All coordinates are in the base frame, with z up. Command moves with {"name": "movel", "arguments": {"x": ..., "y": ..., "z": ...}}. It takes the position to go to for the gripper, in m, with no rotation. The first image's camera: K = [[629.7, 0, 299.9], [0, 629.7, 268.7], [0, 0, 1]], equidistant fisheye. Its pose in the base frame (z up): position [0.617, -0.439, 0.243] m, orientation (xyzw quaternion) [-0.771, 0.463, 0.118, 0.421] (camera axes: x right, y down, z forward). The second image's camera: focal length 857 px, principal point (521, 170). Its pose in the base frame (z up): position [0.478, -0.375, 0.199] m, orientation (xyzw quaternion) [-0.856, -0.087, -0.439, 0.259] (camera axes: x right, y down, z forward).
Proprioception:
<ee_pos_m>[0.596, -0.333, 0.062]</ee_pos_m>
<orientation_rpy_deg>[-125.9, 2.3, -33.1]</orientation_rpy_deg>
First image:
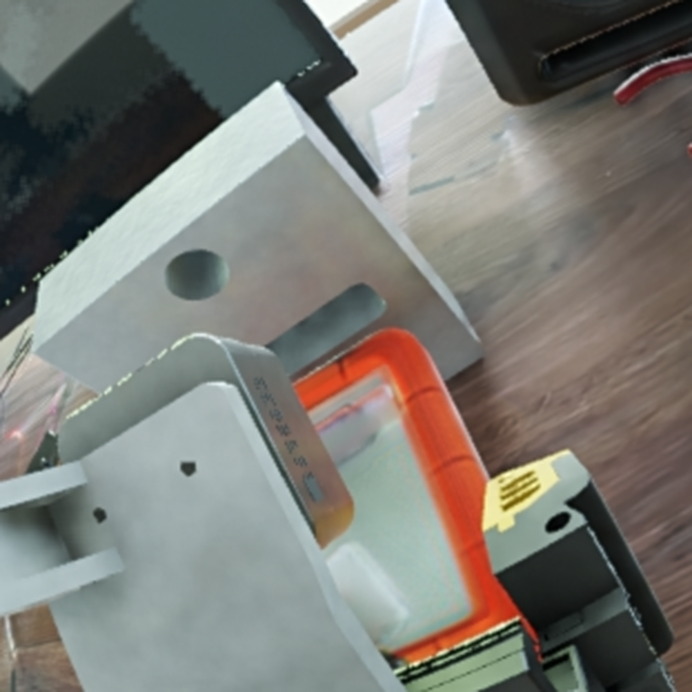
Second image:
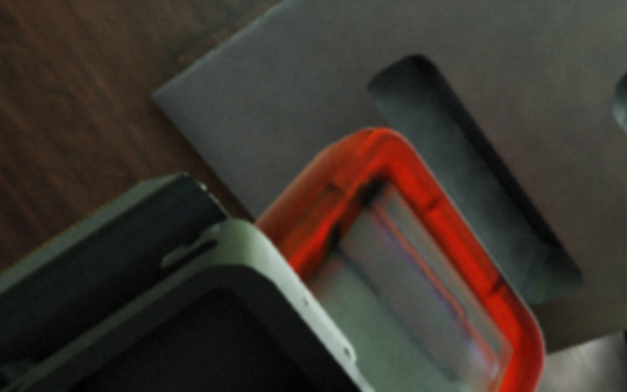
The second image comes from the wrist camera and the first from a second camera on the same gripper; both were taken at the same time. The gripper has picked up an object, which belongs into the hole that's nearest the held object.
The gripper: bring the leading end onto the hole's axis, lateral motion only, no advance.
{"name": "movel", "arguments": {"x": 0.592, "y": -0.330, "z": 0.070}}
